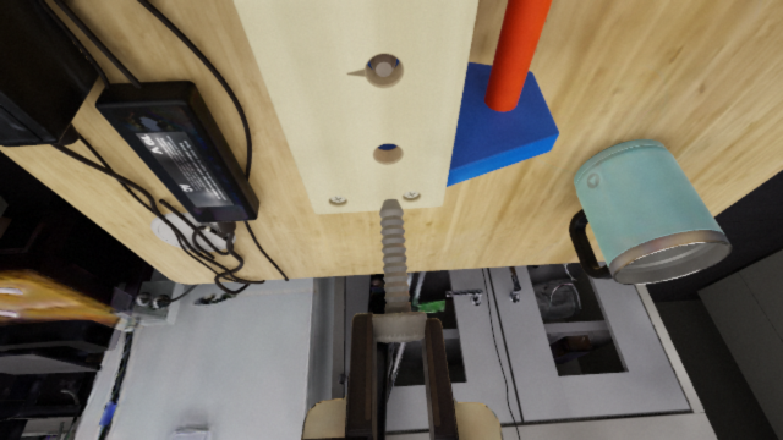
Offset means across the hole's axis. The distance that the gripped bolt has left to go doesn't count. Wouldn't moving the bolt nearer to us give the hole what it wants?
No
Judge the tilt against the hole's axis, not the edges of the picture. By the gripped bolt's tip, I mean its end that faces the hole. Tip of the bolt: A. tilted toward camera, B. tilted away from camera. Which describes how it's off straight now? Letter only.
A
